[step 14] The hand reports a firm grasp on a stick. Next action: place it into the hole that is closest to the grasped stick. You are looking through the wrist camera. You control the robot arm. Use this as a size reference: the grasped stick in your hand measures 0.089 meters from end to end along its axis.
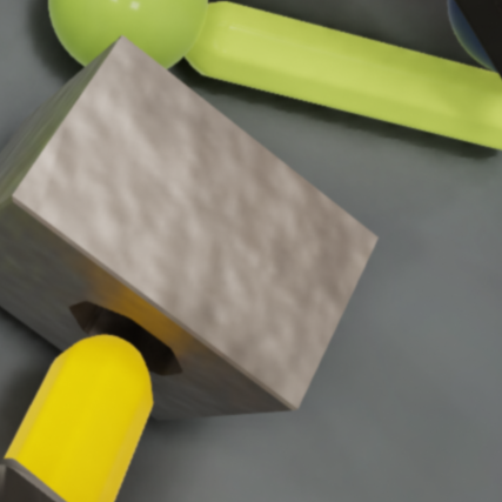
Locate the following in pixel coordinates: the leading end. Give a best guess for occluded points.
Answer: (115, 355)
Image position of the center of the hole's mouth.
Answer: (125, 339)
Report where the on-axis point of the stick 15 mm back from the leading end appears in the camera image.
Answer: (85, 422)
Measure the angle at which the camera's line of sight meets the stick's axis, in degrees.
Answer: 54
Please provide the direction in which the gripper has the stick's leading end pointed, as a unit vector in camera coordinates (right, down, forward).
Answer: [0.33, -0.57, 0.76]
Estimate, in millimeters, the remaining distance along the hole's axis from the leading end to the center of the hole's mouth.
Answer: 2.9 mm
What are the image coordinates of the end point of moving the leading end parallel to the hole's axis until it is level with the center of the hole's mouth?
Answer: (123, 342)
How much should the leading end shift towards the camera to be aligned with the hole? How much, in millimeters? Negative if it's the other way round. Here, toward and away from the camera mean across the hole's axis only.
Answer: 1.9
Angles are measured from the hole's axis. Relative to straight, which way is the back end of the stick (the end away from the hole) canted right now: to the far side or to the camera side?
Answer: Camera side
